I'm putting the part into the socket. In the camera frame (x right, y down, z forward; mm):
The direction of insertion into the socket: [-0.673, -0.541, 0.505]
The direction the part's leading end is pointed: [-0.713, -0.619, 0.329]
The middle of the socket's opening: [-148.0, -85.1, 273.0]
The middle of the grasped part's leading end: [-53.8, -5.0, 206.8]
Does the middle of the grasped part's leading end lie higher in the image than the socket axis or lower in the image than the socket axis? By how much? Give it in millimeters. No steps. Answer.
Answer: 6 mm lower

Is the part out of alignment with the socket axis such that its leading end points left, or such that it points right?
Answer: Left

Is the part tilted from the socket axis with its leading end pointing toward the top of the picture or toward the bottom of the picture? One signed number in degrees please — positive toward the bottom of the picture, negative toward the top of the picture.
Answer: -11
